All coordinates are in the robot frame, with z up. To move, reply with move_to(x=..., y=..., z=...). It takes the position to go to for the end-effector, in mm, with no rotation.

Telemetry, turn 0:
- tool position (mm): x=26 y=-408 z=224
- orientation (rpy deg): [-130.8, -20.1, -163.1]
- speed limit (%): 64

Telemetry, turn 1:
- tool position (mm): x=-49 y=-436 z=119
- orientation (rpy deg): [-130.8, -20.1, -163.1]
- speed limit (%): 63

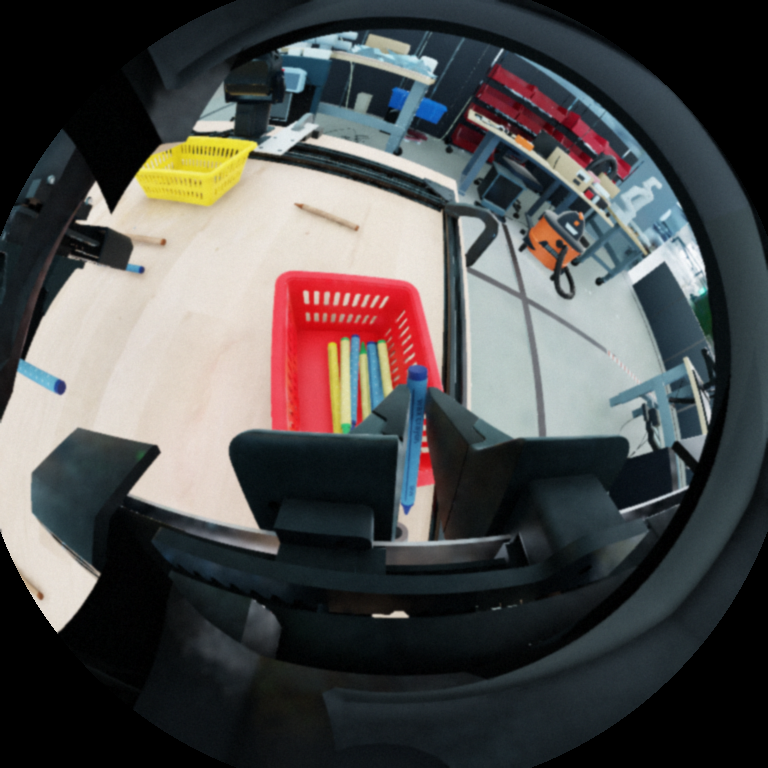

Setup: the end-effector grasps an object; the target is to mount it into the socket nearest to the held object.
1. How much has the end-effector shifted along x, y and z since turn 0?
x=-75 y=-28 z=-105
